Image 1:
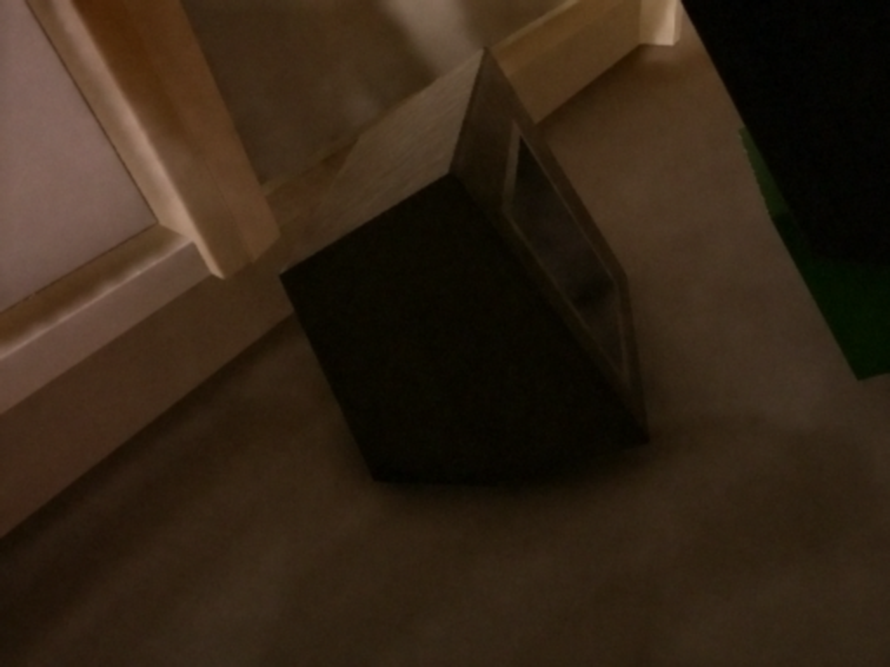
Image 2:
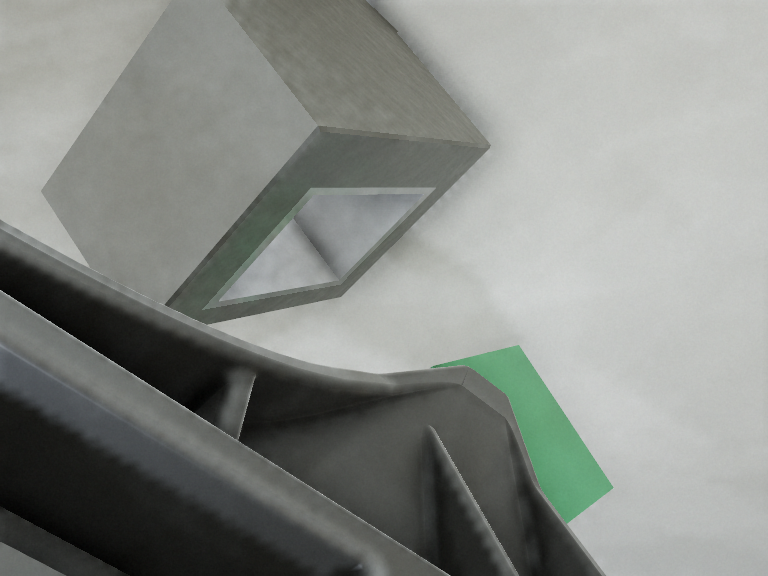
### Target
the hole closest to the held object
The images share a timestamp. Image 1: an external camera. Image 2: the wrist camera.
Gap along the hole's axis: 34.2 mm
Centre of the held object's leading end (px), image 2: (434, 388)
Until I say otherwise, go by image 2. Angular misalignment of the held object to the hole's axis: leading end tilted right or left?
Right
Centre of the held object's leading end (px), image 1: (797, 255)
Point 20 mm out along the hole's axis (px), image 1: (675, 209)
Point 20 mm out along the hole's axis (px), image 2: (386, 322)
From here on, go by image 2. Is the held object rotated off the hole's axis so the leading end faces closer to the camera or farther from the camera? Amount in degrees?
2° farther
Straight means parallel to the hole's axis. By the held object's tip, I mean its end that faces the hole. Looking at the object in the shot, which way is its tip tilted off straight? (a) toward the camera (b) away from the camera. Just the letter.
b
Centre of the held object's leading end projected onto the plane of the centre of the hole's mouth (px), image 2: (341, 262)
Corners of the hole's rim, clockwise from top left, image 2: (313, 195), (424, 193), (339, 280), (217, 301)
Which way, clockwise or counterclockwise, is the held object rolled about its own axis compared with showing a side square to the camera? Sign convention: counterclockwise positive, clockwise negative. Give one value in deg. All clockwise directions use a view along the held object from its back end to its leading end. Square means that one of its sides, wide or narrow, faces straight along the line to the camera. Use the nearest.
30
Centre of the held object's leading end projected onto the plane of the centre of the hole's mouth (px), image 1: (605, 327)
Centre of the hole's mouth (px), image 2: (328, 244)
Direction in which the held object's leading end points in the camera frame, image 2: [-0.51, -0.81, 0.29]
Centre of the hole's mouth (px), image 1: (572, 256)
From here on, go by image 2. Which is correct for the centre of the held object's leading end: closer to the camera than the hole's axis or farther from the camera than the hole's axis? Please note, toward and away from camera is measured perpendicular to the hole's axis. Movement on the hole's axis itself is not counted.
Farther
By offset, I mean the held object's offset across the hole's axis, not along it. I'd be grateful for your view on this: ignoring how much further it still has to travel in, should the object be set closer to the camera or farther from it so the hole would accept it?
closer
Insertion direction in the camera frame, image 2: [-0.58, -0.77, 0.24]
